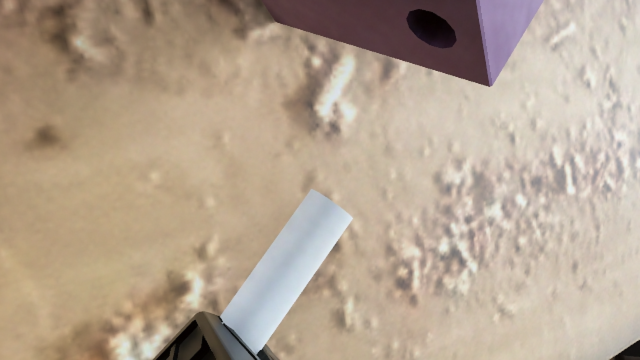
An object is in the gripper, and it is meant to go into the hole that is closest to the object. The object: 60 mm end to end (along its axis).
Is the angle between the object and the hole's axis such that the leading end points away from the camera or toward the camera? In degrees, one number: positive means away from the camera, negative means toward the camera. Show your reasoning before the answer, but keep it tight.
If it were straight, the object would be seen about 81° from end-on
It's seen about 84° from end-on
Its tail end leans 84 - 81 = 3° away from the camera, so its leading end points toward the camera
=> -3
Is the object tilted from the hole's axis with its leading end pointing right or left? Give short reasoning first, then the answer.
Leading end at (331, 204)
20 mm back along its center line: (254, 313)
If it were straight, that would be at (259, 317)
The difference has a component of 6.1 px left
At about 6.78 px/mm, that's 6.1 / 6.78 = 0.9 mm
Its tail end leans asin(0.9 / 20) = 3° that way, so its leading end points right
=> Right
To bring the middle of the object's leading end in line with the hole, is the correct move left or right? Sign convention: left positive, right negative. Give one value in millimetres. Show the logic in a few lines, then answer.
Leading end at (331, 204), hole at (431, 29)
Gap along the axis ≈ 33.9 mm
Pushed straight in, it lands at (440, 33)
Its miss has a component of 10.7 px right
Scale that way ≈ 6.03 px/mm
Offset = 10.7 / 6.03 = 1.8 mm
=> 1.8
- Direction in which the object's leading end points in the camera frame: [0.58, -0.81, 0.12]
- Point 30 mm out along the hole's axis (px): (335, 177)
